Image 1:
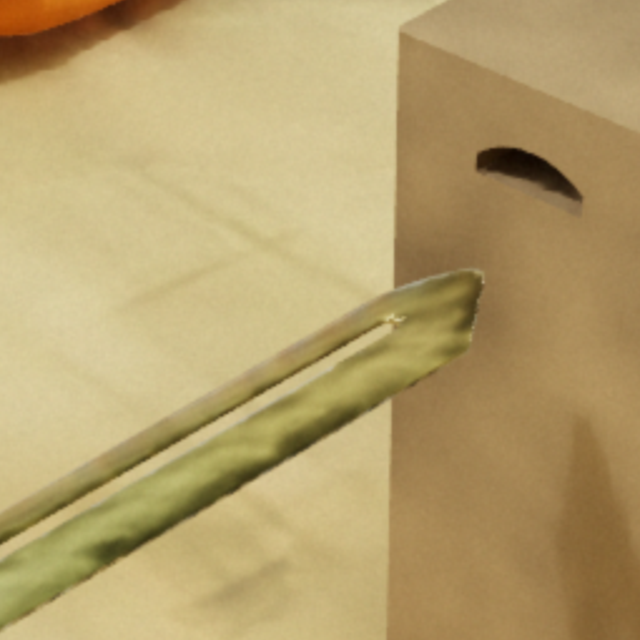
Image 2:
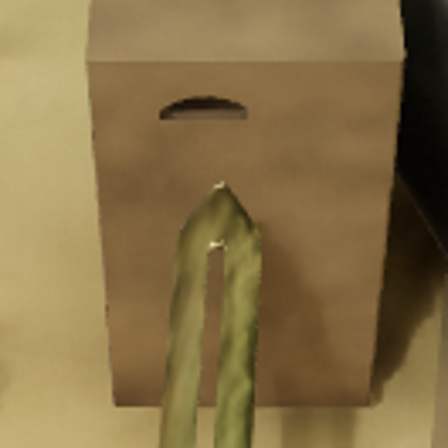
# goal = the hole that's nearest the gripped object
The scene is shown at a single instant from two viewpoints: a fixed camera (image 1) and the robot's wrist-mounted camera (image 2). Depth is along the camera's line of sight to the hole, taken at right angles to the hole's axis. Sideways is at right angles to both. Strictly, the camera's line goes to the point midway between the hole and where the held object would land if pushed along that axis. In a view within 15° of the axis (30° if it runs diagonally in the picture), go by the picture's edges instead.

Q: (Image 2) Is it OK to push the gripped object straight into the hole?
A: Not yet. Swing the gripped object's tail end 3° right and 4° to the near side, pivoting on its leading end. Shift the gripped object 2.1 mm left and 4.3 mm to the near side. Then slide it straight in.
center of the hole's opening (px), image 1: (529, 173)
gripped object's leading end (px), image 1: (480, 273)
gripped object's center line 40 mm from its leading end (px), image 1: (93, 517)
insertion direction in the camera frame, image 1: [0.63, -0.39, 0.67]
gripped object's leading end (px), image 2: (221, 185)
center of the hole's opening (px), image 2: (203, 108)
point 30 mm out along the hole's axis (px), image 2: (202, 308)
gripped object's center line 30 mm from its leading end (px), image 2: (205, 408)
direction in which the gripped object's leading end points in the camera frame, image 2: [0.08, -0.74, 0.67]
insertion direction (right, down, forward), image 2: [0.02, -0.69, 0.72]
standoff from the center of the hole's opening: 8.3 mm
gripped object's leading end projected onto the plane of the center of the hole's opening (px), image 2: (221, 134)
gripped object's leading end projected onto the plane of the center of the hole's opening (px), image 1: (548, 231)
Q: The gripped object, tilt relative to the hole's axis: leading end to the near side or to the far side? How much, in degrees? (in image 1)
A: near side, 5°
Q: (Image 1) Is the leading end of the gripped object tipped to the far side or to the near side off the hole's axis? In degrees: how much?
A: near side, 5°
